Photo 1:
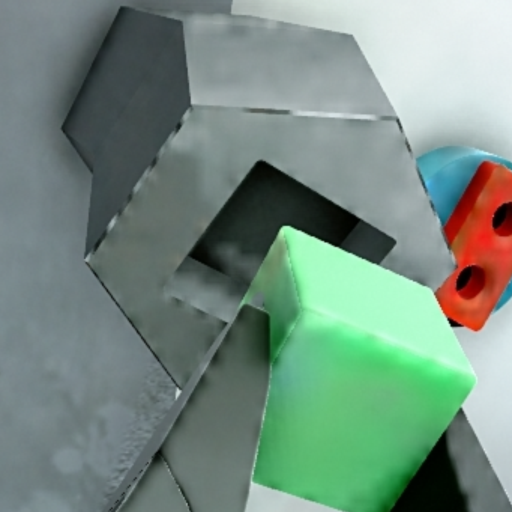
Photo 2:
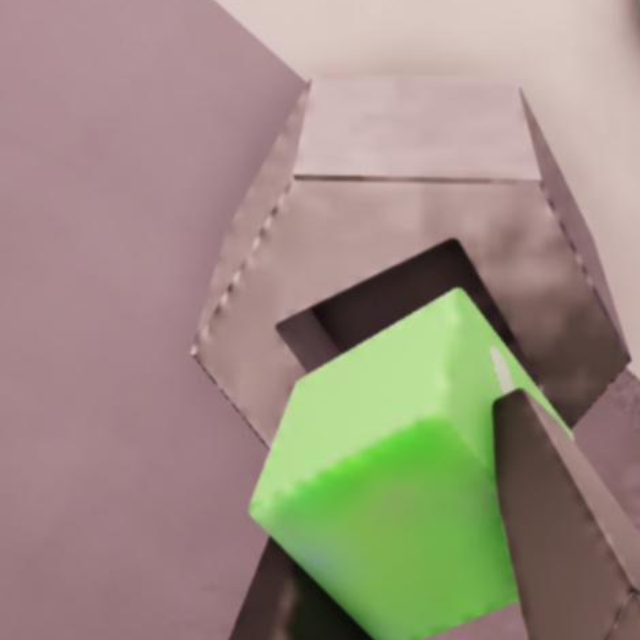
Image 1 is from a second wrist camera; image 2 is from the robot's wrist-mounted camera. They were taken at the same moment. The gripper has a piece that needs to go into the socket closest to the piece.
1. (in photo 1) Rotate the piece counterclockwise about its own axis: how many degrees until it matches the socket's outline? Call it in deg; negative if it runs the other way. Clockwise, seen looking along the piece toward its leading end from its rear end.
-8
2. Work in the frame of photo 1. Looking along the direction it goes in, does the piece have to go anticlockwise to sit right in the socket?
No
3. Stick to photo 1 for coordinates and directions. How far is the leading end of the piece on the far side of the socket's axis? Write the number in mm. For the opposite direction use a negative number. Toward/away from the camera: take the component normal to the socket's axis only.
2
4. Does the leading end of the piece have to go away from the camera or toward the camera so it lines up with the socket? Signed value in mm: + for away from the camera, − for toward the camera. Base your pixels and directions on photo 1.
-2
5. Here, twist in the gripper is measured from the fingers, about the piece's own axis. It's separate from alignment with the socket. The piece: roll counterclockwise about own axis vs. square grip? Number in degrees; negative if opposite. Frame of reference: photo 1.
1
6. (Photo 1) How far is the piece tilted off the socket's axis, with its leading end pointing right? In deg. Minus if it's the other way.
0
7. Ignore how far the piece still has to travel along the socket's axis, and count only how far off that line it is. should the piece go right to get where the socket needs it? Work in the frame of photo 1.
no
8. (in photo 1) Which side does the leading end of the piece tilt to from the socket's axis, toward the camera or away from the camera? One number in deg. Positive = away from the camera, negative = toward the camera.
7
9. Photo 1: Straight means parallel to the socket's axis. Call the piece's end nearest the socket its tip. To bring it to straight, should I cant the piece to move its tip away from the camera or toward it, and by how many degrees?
Tip toward the camera, 7°
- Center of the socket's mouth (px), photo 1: x=281, y=265
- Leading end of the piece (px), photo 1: x=320, y=326
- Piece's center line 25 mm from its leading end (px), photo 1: x=343, y=416
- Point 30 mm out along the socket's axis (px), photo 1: x=306, y=376
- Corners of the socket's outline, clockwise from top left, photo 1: x=258, y=157, x=399, y=241, x=300, y=357, x=160, y=290
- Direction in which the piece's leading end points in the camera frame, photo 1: [-0.17, -0.46, 0.87]
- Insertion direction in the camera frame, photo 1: [-0.20, -0.57, 0.80]
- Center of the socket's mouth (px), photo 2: x=412, y=359
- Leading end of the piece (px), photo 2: x=434, y=407
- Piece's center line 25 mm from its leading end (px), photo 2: x=412, y=532
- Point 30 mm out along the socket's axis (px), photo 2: x=414, y=492
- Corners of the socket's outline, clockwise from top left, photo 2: x=272, y=325, x=456, y=235, x=545, y=391, x=374, y=464
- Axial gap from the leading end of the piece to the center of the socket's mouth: 17 mm
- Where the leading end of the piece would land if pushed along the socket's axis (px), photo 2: x=432, y=340
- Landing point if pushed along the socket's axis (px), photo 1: x=305, y=269
